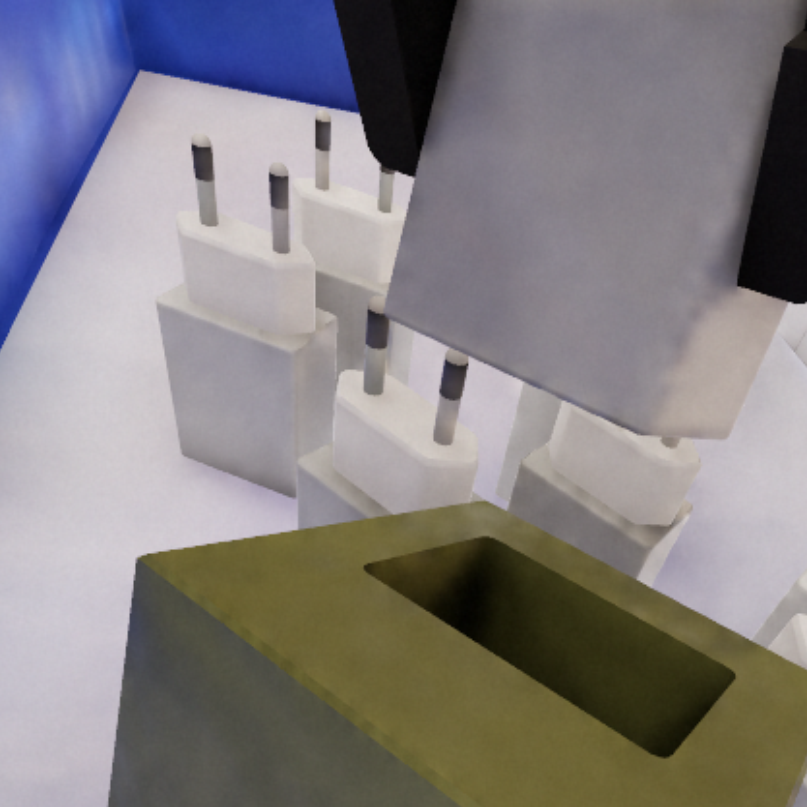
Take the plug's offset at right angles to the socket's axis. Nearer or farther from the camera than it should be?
farther
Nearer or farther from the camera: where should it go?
nearer
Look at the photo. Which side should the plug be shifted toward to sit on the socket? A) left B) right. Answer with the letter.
B
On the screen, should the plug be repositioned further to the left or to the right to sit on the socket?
It should be repositioned further to the right.
